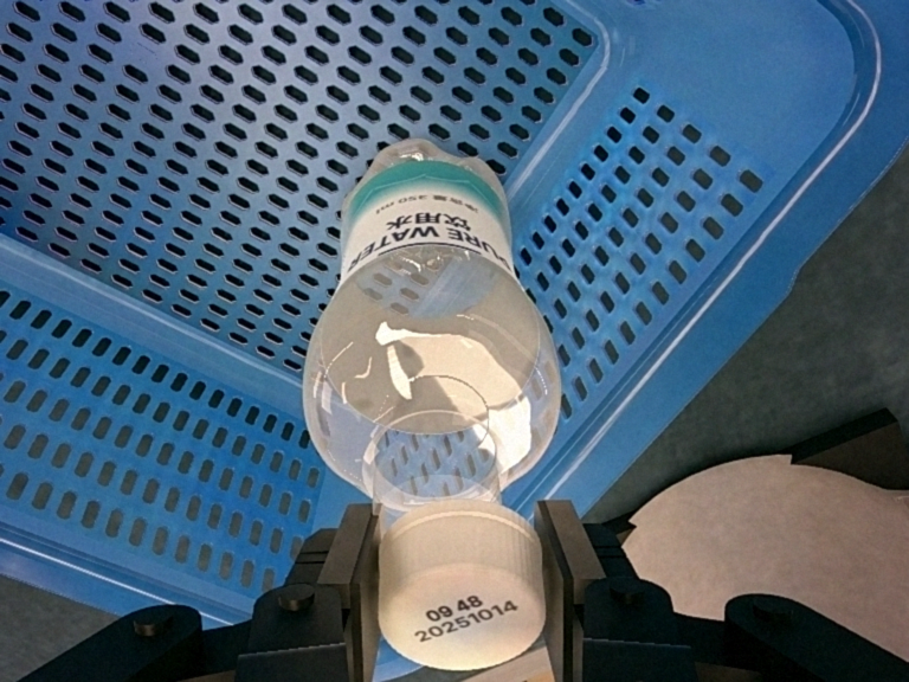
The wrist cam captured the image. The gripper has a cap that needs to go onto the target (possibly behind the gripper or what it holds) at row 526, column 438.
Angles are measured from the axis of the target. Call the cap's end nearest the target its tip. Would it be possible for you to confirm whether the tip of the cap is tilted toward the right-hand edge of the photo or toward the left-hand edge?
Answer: It is tilted toward the right-hand edge.

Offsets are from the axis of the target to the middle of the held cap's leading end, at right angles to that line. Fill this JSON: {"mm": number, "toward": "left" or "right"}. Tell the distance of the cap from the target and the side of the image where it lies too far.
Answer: {"mm": 4, "toward": "right"}

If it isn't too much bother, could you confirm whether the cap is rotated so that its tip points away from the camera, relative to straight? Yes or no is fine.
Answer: No

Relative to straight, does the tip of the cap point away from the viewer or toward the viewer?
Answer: toward

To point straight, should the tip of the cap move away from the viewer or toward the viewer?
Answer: away

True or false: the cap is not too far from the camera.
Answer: False

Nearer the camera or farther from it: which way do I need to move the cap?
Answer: Nearer the camera.
